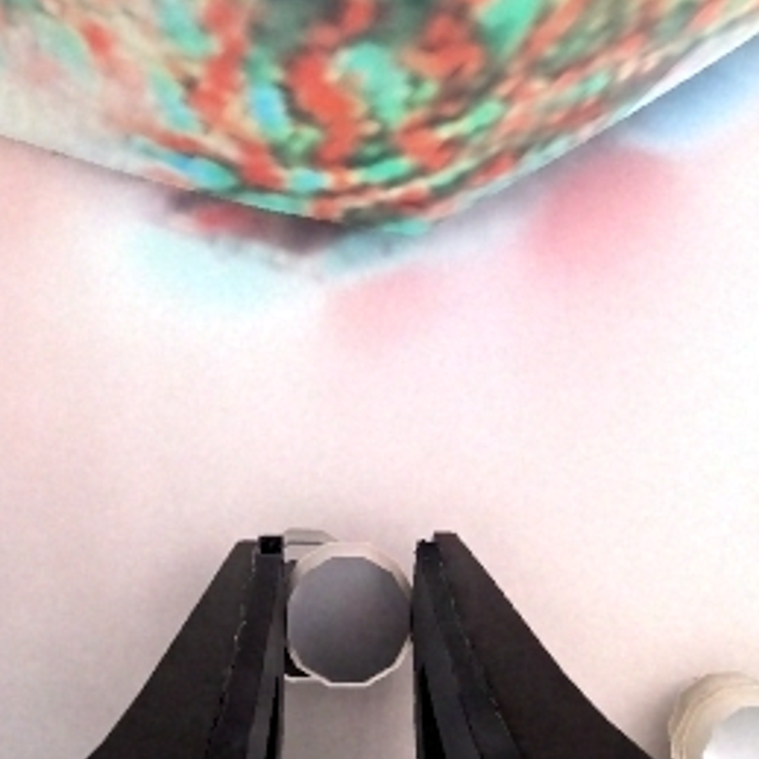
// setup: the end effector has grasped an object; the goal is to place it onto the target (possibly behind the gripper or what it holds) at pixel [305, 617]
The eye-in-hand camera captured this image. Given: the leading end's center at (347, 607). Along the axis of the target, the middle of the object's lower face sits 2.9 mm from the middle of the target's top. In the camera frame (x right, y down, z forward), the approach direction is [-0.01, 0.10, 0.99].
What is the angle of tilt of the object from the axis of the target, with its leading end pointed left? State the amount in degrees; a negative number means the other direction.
0
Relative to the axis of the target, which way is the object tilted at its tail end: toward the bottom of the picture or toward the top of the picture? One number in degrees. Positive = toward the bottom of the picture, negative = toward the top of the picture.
1
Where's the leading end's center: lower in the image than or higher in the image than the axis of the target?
higher
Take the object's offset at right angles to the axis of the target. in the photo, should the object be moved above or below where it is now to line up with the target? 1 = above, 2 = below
2
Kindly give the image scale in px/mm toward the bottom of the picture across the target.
8.5
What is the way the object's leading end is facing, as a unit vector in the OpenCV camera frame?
[-0.02, 0.08, 1.00]
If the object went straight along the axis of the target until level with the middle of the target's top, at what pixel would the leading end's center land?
(347, 601)
